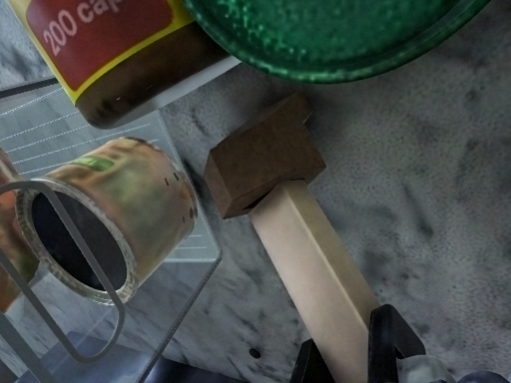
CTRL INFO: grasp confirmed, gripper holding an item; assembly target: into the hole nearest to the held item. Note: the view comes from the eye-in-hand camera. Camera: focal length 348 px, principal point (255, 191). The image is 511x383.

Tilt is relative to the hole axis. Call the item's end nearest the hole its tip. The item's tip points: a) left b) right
a

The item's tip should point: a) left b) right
b

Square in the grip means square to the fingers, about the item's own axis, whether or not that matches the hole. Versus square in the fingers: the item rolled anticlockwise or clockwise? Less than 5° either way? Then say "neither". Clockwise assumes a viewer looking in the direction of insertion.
anticlockwise

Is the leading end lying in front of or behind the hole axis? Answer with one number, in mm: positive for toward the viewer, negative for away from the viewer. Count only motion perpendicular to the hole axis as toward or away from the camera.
4.0

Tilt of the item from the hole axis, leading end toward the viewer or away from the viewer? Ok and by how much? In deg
away, 7.4°

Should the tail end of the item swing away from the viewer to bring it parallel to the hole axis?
yes

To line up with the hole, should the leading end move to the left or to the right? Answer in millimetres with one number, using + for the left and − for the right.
0.0

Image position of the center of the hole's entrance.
(273, 194)

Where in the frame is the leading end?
(274, 196)

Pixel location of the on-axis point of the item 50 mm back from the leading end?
(337, 307)

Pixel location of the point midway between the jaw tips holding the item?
(359, 342)

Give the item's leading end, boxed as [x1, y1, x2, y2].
[246, 178, 303, 214]

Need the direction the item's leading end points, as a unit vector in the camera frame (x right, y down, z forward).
[-0.45, -0.82, 0.36]

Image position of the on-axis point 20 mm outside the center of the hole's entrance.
(293, 235)

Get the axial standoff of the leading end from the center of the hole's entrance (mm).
2.0 mm

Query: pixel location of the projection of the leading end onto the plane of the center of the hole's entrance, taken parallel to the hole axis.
(272, 192)
